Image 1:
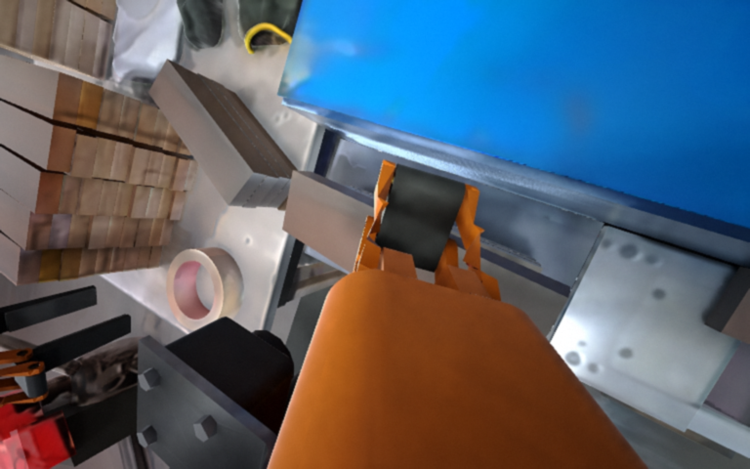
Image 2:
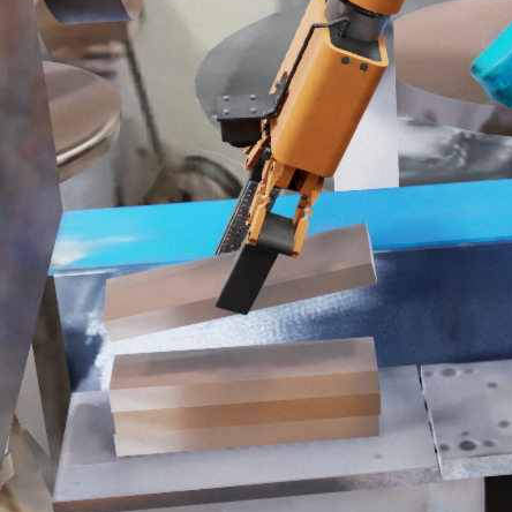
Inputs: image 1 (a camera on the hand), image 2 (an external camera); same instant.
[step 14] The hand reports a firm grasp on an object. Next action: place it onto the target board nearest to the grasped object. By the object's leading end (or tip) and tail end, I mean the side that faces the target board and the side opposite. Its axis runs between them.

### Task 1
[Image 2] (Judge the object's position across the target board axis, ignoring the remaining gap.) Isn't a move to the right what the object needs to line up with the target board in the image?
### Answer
No
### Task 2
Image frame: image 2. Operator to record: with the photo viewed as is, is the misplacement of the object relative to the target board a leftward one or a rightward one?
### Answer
Rightward
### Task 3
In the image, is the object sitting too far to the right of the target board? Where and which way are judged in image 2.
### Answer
Yes
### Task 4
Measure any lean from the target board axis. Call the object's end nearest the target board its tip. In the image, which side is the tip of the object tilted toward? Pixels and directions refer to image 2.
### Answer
Right
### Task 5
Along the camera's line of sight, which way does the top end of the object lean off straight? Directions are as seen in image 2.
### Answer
Toward the camera
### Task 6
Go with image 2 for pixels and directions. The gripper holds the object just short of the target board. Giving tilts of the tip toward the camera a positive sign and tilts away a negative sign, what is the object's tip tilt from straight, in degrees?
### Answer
-9.1°
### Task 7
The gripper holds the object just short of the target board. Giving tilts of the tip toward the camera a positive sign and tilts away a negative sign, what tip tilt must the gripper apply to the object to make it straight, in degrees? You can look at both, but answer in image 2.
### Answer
+9.1°
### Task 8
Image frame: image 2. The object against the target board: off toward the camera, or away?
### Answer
away
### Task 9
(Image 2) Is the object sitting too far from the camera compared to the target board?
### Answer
Yes
